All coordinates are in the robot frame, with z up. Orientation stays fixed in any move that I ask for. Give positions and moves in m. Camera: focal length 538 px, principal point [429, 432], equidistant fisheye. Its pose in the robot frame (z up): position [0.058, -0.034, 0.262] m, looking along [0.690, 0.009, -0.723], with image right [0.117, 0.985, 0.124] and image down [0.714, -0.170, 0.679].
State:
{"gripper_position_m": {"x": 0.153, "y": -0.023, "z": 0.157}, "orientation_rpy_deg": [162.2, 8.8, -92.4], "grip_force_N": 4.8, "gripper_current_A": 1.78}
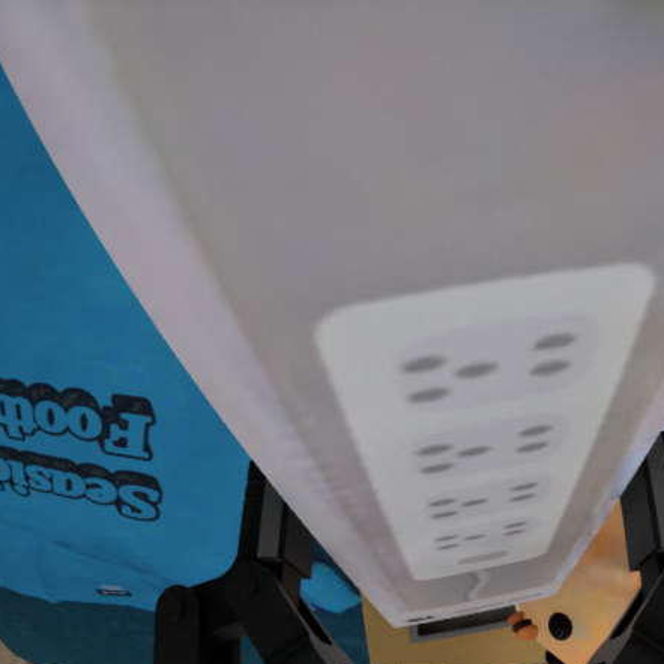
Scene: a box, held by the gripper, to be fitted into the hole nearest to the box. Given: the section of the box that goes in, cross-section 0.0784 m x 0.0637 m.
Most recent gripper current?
1.78 A
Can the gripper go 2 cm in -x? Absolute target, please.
{"x": 0.133, "y": -0.023, "z": 0.157}
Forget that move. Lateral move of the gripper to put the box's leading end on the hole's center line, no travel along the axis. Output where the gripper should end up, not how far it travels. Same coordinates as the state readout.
{"x": 0.154, "y": -0.024, "z": 0.159}
